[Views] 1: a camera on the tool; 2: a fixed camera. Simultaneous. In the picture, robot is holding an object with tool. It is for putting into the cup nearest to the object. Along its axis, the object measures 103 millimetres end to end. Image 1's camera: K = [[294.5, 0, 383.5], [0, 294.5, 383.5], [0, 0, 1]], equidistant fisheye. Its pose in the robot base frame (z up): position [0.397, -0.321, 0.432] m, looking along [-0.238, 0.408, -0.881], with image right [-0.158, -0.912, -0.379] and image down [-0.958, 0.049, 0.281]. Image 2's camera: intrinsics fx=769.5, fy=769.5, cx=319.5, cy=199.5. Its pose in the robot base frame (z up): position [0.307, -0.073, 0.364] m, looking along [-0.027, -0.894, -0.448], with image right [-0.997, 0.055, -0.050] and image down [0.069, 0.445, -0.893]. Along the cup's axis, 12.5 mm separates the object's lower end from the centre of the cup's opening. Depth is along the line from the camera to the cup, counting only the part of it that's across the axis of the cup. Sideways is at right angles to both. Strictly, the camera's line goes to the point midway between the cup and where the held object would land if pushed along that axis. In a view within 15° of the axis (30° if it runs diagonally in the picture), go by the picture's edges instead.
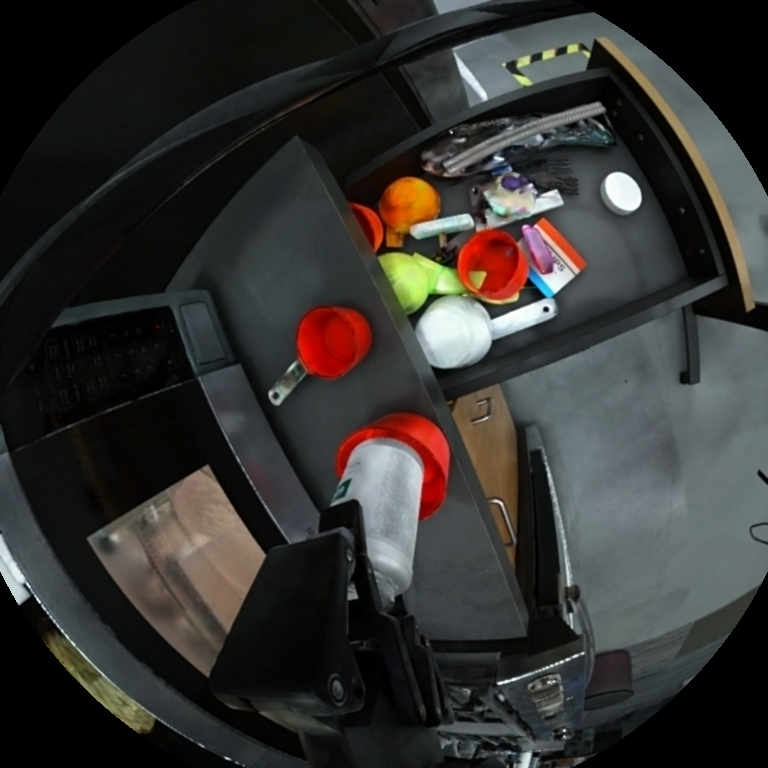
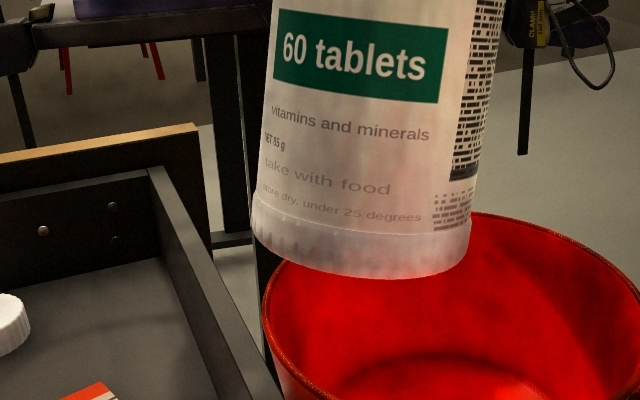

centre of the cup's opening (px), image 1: (387, 480)
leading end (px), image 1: (386, 465)
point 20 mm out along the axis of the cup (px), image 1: (377, 494)
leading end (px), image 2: (357, 244)
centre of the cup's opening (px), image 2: (451, 300)
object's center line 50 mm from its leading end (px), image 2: (382, 38)
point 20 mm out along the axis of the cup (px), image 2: (453, 228)
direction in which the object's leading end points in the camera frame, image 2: [-0.11, 0.96, 0.26]
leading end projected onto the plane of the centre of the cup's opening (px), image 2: (358, 287)
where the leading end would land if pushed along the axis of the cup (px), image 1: (393, 456)
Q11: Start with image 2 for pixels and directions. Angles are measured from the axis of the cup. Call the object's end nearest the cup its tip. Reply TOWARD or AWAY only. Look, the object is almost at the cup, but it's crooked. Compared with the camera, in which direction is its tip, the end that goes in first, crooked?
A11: TOWARD
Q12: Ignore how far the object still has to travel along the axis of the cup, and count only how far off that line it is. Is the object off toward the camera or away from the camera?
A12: away from the camera
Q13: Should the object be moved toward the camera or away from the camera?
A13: toward the camera
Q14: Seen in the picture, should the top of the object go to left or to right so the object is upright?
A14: left
